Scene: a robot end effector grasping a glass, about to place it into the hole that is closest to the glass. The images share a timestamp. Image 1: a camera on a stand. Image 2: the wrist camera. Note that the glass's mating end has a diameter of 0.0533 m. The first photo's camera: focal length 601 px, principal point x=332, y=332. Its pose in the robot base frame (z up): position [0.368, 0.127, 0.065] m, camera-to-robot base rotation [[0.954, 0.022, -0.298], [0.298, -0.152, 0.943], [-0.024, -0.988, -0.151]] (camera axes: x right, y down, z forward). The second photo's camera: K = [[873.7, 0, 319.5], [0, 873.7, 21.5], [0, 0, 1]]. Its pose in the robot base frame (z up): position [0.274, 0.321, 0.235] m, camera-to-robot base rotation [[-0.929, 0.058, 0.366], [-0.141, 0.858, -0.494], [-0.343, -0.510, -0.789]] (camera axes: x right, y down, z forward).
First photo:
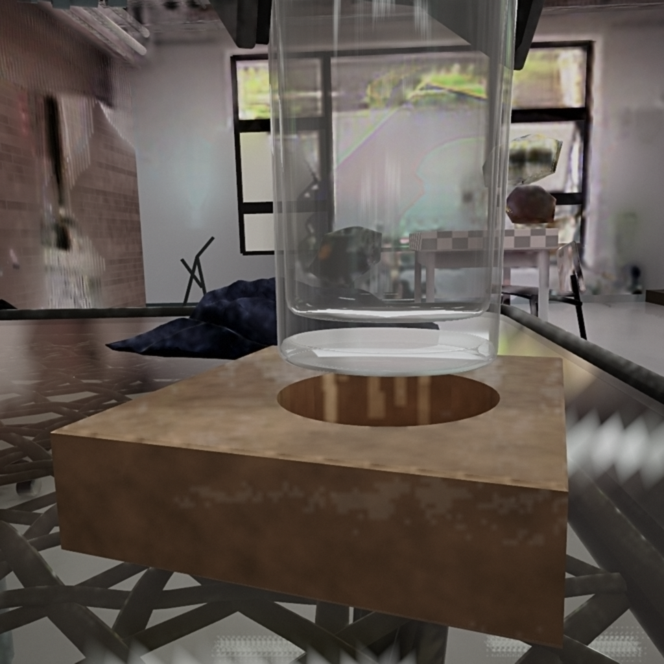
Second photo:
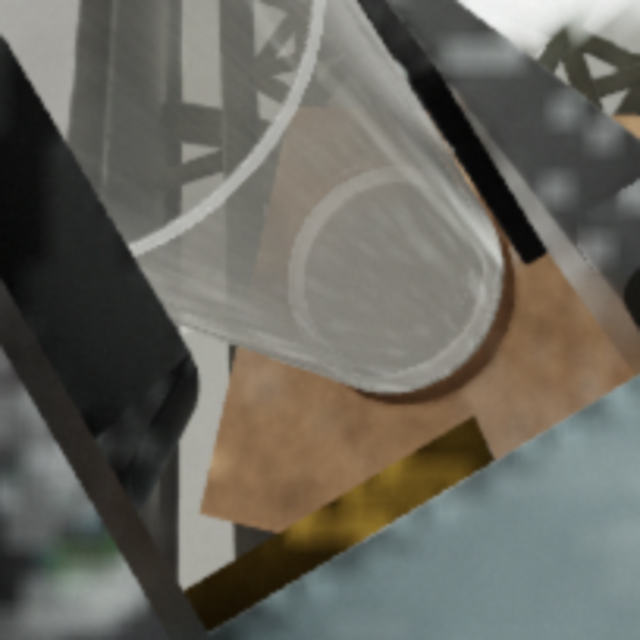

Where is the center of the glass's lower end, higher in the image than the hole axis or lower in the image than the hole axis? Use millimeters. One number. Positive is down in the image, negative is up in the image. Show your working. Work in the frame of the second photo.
Leading end at x=393, y=274, hole at x=403, y=285
Gap along the axis ≈ 8.8 mm
Pushed straight in, it lands at x=403, y=284
Its miss has a component of 0.6 px up in the image
Scale that way ≈ 4.12 px/mm
Offset = 0.6 / 4.12 = 0.1 mm
Answer: -0.1
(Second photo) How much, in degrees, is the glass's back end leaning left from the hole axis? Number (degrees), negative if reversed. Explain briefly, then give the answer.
Leading end at x=393, y=274
50 mm back along its center line: x=316, y=210
If it were straight, that would be at x=321, y=200
The difference has a component of 4.6 px left
At about 4.97 px/mm, that's 4.6 / 4.97 = 0.9 mm
Its back end leans asin(0.9 / 50) = 1° that way, so its leading end points right
Answer: 1
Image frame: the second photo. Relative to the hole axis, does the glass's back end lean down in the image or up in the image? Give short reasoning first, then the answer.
Leading end at x=393, y=274
50 mm back along its center line: x=316, y=210
If it were straight, that would be at x=321, y=200
The difference has a component of 9.4 px down in the image
At about 5.0 px/mm, that's 9.4 / 5.0 = 1.9 mm
Its back end leans asin(1.9 / 50) = 2° that way, so its leading end points up in the image
Answer: Down
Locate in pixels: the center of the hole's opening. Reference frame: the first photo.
x=386, y=393
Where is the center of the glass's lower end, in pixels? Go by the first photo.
x=386, y=358
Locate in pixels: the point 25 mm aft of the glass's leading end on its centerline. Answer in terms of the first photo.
x=387, y=255
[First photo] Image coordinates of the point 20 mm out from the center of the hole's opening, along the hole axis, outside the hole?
x=385, y=312
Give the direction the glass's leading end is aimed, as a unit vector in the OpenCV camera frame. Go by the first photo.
[0.00, 0.99, 0.12]
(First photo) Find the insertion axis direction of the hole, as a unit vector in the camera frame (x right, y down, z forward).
[0.02, 0.99, 0.15]
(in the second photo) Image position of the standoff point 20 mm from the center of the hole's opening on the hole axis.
x=379, y=261
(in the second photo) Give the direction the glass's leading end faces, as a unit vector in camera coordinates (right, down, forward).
[0.36, 0.47, 0.80]
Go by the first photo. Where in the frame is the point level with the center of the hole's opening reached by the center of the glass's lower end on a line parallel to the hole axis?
x=386, y=393
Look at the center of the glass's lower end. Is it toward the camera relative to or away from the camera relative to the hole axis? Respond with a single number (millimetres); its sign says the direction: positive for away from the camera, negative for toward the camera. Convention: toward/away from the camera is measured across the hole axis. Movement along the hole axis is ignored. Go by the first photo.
-0.1
